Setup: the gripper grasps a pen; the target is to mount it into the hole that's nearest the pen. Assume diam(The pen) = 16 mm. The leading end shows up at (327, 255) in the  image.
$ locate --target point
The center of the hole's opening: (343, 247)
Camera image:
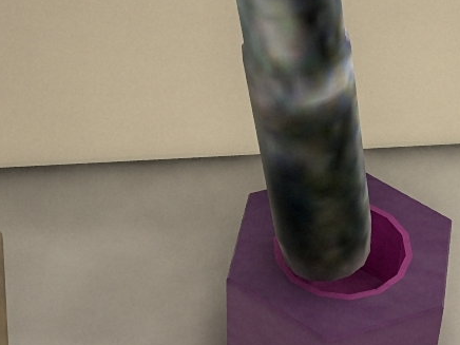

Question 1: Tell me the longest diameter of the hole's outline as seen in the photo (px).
127 px

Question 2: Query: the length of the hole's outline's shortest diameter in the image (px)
89 px

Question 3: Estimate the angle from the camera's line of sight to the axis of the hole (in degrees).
44.3°

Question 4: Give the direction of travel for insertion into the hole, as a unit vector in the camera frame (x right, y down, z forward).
[-0.09, 0.70, 0.71]

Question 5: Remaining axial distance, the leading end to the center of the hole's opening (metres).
0.0012 m

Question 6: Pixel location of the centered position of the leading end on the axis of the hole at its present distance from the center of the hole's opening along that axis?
(343, 242)

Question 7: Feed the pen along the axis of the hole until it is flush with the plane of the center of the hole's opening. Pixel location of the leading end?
(327, 260)

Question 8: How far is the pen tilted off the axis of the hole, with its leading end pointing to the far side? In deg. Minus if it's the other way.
-1.3

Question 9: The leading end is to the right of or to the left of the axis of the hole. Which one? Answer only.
Left

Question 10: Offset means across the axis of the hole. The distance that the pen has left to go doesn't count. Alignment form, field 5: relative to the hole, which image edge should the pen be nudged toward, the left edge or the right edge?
Right edge

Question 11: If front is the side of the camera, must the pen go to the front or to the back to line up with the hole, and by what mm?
To the back, 3.3 mm.

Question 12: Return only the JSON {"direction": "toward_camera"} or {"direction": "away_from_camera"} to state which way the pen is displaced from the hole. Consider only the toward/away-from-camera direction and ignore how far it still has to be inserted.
{"direction": "toward_camera"}

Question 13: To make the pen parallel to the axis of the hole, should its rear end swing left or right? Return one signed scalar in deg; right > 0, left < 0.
9.0
